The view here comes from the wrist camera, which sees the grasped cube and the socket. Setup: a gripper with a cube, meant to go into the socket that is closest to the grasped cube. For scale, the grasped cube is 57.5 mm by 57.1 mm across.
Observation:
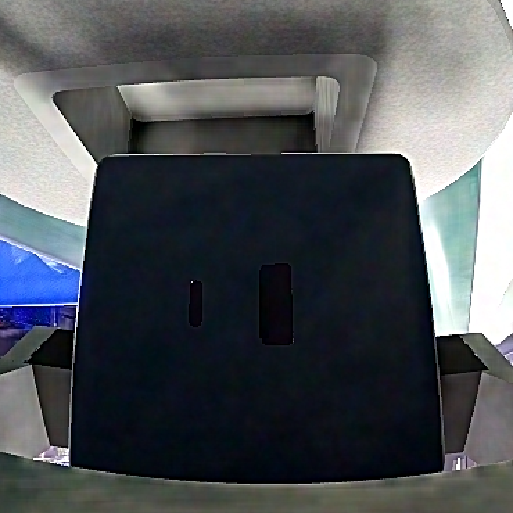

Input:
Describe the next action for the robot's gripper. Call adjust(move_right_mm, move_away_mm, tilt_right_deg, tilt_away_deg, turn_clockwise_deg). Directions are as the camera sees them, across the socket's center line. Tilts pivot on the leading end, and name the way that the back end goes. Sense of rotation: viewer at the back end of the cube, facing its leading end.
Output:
adjust(-11.5, 4.7, 1, 2, -2)
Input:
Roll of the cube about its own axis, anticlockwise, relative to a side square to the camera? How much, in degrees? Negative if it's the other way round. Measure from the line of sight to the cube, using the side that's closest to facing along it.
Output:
1
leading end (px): [255, 208]
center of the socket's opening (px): [206, 153]
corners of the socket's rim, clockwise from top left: [45, 90], [341, 74], [319, 196], [125, 202]
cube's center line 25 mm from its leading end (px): [255, 318]
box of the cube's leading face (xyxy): [102, 145, 405, 246]
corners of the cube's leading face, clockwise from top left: [102, 147], [405, 145], [354, 244], [159, 246]
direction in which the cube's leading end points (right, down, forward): [-0.02, -0.87, 0.49]
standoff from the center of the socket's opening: 16.1 mm
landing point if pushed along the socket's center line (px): [254, 145]
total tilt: 2°
